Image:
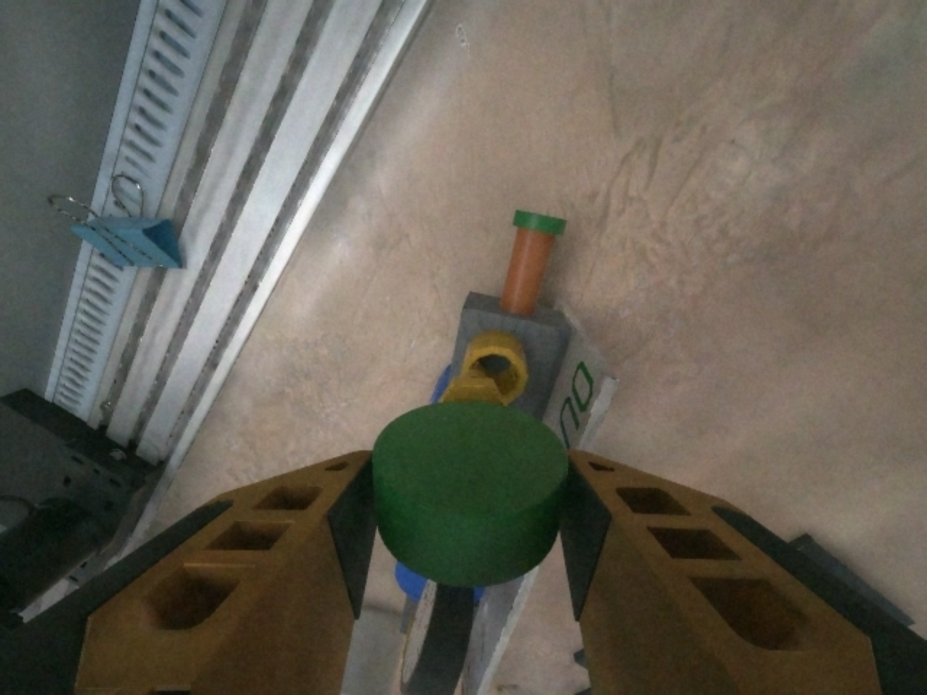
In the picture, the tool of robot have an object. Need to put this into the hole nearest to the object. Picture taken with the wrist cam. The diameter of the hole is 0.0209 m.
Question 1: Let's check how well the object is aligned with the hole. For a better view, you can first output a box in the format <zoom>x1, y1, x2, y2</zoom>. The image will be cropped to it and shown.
<zoom>390, 330, 570, 510</zoom>
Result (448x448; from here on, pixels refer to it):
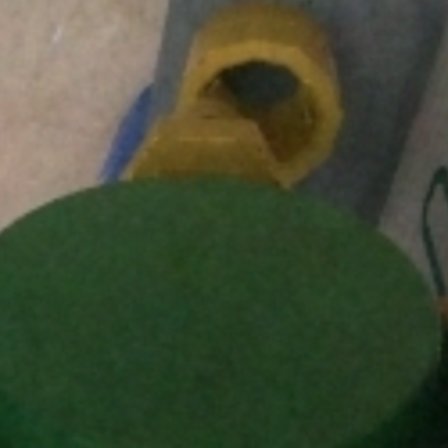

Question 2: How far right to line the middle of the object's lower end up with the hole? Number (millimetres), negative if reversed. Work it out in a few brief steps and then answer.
Leading end at [207, 135], hole at [257, 117]
Gap along the axis ≈ 3.9 mm
Pushed straight in, it lands at [208, 124]
Its miss has a component of 47.1 px left
Scale that way ≈ 5.58 px/mm
Offset = 47.1 / 5.58 = 8.4 mm
=> 8.4

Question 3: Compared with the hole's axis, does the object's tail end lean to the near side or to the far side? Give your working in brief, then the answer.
Leading end at [207, 135]
50 mm back along its center line: [198, 305]
If it were straight, that would be at [171, 334]
The difference has a component of 30.4 px to the near side
At about 6.76 px/mm, that's 30.4 / 6.76 = 4.5 mm
Its tail end leans asin(4.5 / 50) = 5° that way, so its leading end points to the far side
=> near side

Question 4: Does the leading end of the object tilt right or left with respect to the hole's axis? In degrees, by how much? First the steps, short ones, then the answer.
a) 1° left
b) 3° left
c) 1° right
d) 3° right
Leading end at [207, 135]
50 mm back along its center line: [198, 305]
If it were straight, that would be at [171, 334]
The difference has a component of 23.9 px right
At about 8.42 px/mm, that's 23.9 / 8.42 = 2.8 mm
Its tail end leans asin(2.8 / 50) = 3° that way, so its leading end points left
=> b
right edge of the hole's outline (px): [319, 125]
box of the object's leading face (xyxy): [166, 96, 248, 172]
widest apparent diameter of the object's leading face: 82 px
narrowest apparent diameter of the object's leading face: 76 px
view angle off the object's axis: 23°
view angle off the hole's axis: 27°
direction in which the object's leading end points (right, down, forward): [0.05, -0.29, 0.95]
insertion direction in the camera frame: [0.11, -0.37, 0.92]
